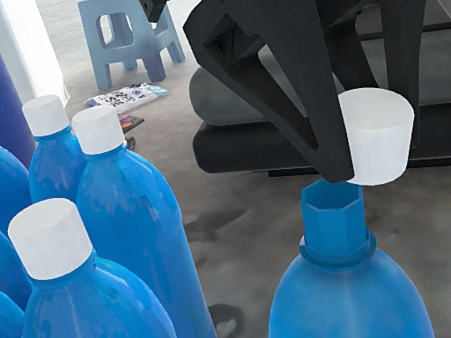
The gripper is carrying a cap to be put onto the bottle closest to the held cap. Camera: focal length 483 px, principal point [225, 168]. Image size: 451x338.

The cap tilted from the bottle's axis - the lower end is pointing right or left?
left

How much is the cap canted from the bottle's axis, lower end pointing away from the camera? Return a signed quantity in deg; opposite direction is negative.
10

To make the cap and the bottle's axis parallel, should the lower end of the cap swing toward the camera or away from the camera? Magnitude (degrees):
toward, 10 deg

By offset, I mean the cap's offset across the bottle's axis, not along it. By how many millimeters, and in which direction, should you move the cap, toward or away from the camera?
7.9 mm toward the camera

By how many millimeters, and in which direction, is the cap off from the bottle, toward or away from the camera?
7.9 mm away from the camera

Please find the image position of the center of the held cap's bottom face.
[365, 159]

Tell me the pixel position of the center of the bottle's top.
[331, 193]

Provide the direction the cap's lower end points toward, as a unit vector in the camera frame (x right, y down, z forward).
[0.11, 0.77, 0.62]

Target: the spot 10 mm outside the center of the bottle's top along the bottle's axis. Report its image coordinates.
[328, 171]

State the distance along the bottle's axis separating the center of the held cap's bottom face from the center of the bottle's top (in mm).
9.5 mm

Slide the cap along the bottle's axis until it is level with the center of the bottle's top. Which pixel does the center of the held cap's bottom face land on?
[366, 180]

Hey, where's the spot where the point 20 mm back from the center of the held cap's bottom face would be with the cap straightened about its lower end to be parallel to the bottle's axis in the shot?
[361, 112]

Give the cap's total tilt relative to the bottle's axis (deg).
12 deg
